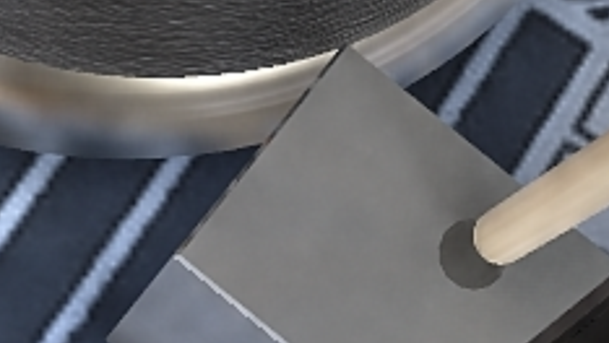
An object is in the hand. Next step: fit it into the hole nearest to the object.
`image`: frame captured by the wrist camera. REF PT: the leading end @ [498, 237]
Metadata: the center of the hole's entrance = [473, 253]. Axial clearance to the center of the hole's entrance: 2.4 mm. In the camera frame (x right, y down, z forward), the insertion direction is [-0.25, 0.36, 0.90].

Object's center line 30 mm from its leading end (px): [586, 183]
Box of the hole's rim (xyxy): [438, 218, 507, 289]
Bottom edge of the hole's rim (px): [472, 289]
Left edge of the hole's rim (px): [438, 252]
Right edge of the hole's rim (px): [507, 255]
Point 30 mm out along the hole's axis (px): [559, 188]
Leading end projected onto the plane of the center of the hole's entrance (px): [492, 242]
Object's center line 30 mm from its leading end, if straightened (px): [588, 170]
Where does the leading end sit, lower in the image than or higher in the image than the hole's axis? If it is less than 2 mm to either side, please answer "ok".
ok
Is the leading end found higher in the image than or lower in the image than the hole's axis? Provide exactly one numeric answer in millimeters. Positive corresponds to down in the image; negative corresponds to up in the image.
-1.1
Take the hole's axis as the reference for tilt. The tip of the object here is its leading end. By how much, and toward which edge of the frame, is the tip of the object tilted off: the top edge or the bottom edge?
2° toward the top edge
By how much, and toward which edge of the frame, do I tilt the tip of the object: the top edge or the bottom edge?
2° toward the bottom edge
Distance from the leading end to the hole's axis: 2.0 mm
